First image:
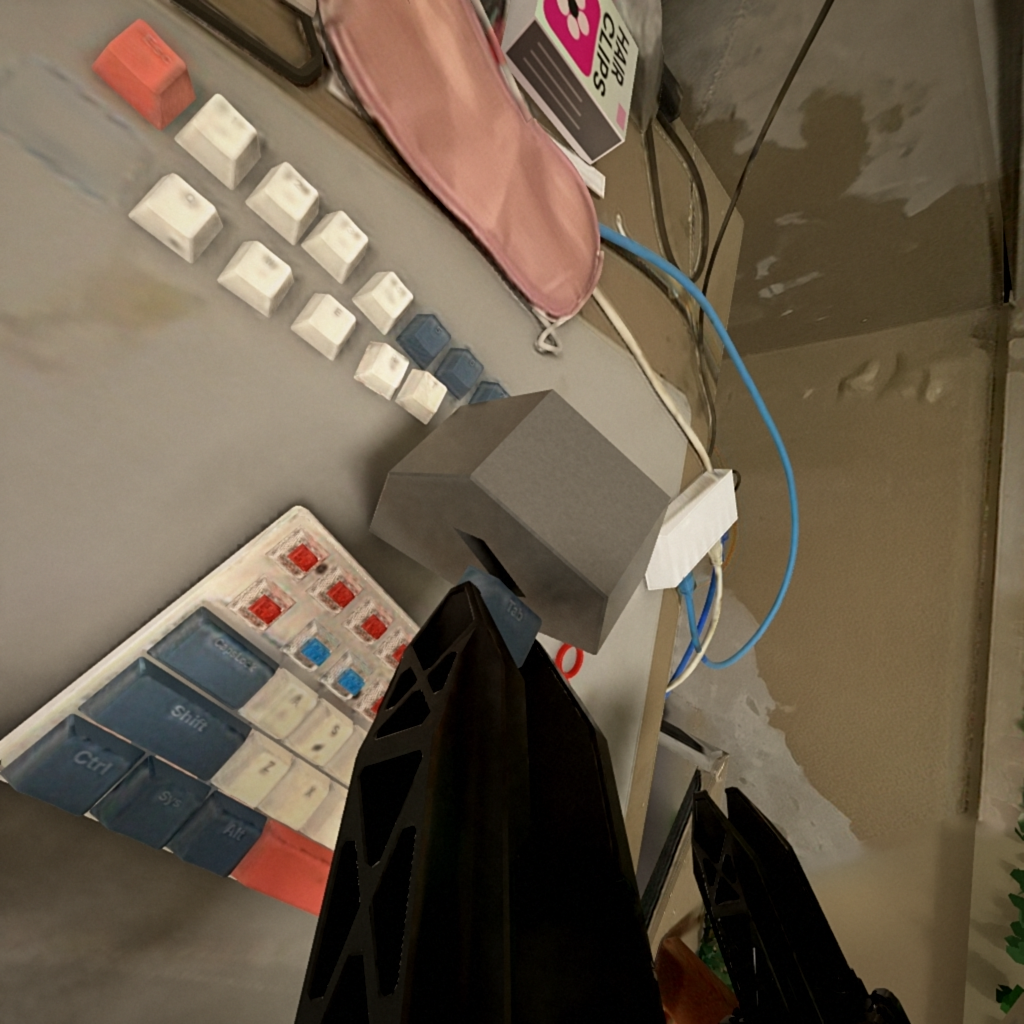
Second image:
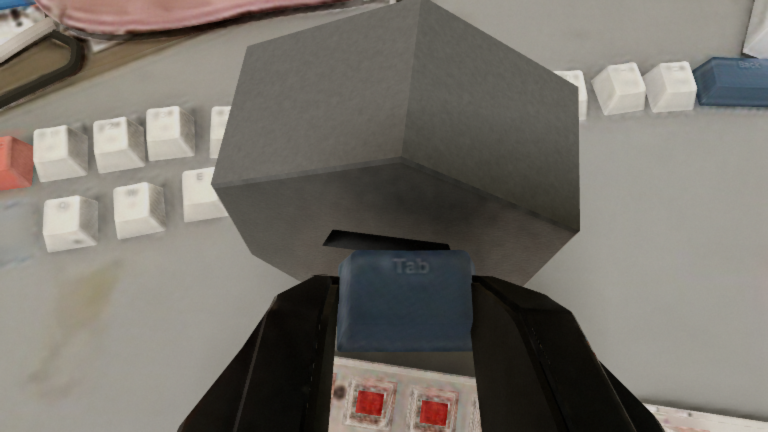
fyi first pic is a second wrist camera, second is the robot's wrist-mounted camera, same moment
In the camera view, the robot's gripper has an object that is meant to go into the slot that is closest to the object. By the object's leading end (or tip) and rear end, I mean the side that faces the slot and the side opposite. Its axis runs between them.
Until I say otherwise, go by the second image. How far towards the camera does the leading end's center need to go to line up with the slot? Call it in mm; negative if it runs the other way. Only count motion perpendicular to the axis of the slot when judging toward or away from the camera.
-8.9

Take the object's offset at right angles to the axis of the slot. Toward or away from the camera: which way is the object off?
Toward the camera

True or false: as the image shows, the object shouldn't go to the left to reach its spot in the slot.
False

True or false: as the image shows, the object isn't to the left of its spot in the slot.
True

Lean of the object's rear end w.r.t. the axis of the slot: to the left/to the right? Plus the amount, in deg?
7.7° right

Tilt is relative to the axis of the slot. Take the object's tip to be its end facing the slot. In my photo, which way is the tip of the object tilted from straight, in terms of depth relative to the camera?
Away from the camera

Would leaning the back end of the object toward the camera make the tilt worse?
Yes

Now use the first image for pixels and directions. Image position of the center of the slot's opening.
(493, 566)

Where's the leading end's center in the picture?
(511, 594)

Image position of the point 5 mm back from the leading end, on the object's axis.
(502, 611)

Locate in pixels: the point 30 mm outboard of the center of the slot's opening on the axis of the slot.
(421, 654)

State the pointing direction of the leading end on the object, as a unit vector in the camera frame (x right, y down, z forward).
[0.48, -0.78, 0.40]

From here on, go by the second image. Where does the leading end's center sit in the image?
(408, 254)

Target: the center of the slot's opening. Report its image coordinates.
(389, 245)

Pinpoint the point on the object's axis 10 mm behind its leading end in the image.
(410, 303)

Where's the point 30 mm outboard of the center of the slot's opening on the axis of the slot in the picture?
(371, 390)

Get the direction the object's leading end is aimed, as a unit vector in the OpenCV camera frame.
[-0.01, -0.90, 0.43]

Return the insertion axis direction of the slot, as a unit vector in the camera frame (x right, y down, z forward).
[0.12, -0.92, 0.38]

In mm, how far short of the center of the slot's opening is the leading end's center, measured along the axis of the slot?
4.4 mm

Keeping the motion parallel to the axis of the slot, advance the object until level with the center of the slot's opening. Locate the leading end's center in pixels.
(410, 233)

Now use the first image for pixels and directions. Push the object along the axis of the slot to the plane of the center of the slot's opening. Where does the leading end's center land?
(521, 582)
